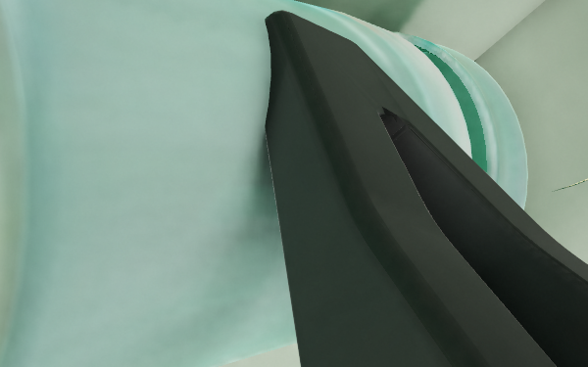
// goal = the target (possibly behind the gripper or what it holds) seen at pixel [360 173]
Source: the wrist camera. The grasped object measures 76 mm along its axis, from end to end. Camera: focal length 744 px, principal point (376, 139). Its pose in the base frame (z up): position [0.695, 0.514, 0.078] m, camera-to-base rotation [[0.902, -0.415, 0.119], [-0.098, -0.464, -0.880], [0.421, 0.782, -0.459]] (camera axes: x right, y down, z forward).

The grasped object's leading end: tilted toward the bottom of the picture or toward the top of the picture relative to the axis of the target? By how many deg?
7° up

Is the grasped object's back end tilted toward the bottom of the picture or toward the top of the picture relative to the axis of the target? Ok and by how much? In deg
7° down

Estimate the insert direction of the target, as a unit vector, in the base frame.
[0.54, -0.84, 0.00]

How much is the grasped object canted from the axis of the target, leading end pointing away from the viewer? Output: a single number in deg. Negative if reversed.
7

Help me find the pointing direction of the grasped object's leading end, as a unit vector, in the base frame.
[0.53, -0.83, -0.18]

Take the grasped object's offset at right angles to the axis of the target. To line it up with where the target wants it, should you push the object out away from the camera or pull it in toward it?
Push out

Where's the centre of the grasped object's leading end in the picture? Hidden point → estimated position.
(334, 168)

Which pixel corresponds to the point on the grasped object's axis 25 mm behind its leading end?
(231, 171)

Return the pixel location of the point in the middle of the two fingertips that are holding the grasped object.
(183, 143)

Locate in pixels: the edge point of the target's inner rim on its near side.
(484, 200)

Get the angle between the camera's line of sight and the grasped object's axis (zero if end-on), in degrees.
32

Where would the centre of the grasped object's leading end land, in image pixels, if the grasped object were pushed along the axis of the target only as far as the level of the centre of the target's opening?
(371, 176)

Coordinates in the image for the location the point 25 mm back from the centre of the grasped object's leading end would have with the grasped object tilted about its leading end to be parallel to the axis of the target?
(218, 143)

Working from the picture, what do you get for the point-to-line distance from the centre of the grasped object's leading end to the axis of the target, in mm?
2.3

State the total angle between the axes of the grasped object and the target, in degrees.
10
